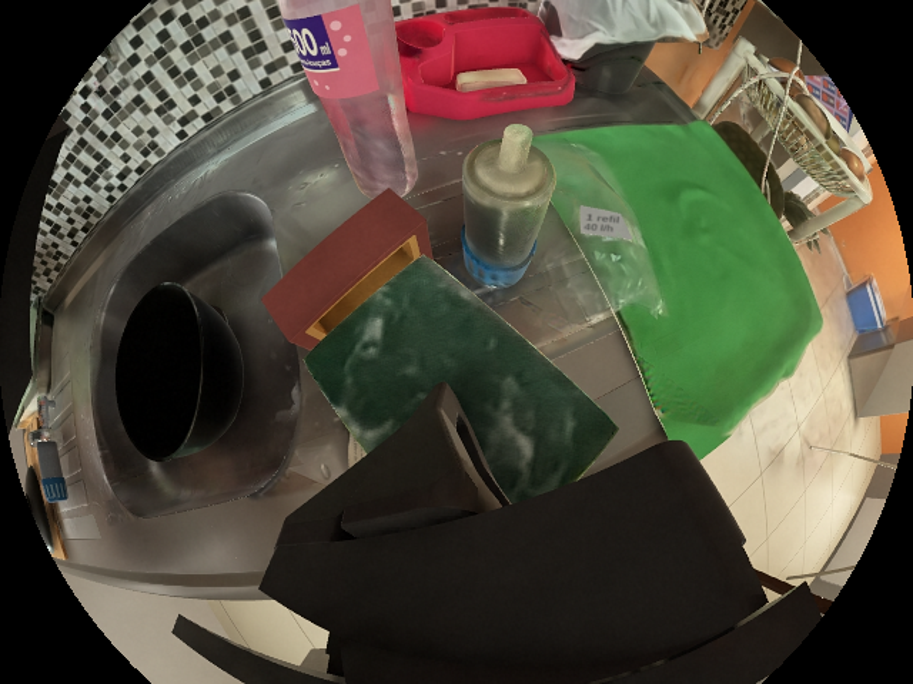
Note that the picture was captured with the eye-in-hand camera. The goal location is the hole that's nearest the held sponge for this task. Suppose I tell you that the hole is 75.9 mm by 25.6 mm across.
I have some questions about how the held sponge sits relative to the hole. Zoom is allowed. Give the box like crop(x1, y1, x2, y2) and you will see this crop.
crop(140, 100, 600, 560)
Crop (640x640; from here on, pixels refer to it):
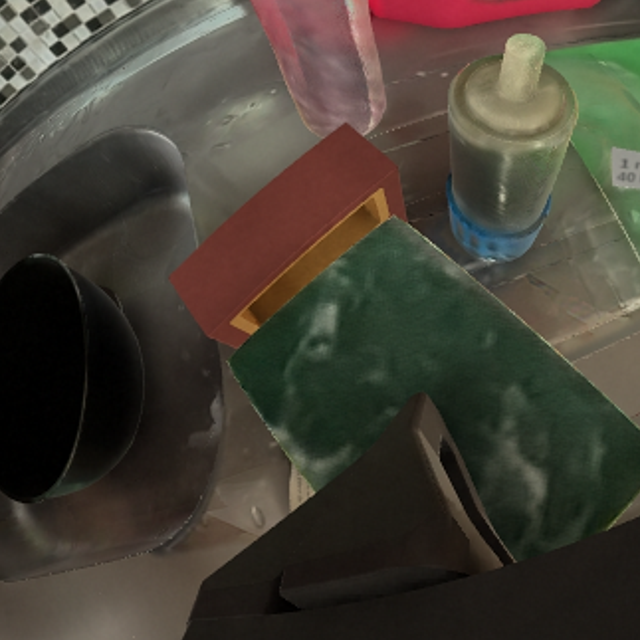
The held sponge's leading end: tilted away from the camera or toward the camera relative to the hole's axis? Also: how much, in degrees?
Away, 13 degrees
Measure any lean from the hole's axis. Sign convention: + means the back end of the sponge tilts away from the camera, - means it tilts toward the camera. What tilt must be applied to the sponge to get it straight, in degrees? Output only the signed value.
+13
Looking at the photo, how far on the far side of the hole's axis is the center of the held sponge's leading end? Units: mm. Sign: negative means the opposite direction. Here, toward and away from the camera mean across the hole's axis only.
-35.0
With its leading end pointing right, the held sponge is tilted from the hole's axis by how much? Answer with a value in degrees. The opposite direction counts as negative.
0
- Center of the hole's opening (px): (314, 264)
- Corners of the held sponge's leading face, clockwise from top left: (223, 357), (391, 211), (406, 250), (259, 379)
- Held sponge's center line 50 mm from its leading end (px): (413, 402)
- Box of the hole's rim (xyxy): [239, 195, 381, 329]
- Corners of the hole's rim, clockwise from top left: (239, 315), (373, 195), (381, 222), (262, 329)
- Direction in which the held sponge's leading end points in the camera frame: [-0.67, -0.65, 0.36]
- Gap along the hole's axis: 29.1 mm
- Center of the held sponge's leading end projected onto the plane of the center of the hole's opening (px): (273, 245)
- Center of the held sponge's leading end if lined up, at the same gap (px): (355, 310)
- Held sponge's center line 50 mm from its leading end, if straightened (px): (418, 406)
